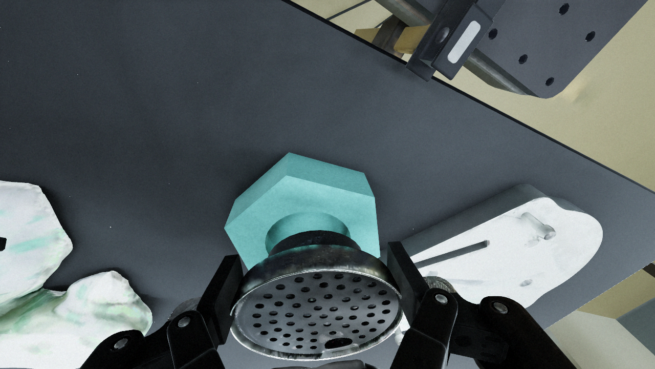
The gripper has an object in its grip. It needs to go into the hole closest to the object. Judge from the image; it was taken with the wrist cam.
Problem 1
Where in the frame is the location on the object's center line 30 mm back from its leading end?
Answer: (318, 310)

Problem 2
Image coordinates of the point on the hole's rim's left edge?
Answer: (265, 246)

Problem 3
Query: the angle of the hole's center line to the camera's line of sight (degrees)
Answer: 46°

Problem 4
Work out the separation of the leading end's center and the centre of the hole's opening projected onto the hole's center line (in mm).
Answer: 31.7 mm

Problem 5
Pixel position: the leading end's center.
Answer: (315, 264)

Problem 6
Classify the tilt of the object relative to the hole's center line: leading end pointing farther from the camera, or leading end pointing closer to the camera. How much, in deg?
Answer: Closer, 1°

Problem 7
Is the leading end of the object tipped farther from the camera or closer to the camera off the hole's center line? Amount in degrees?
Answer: Closer, 1°

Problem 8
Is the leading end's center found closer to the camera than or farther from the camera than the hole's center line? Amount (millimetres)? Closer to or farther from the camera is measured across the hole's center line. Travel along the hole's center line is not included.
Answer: Closer, 14.6 mm

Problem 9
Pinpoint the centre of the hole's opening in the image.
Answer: (308, 244)

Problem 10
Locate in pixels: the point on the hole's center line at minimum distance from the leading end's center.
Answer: (309, 279)

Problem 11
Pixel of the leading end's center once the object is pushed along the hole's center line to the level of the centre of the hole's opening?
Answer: (313, 230)

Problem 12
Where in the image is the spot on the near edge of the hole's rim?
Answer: (307, 210)
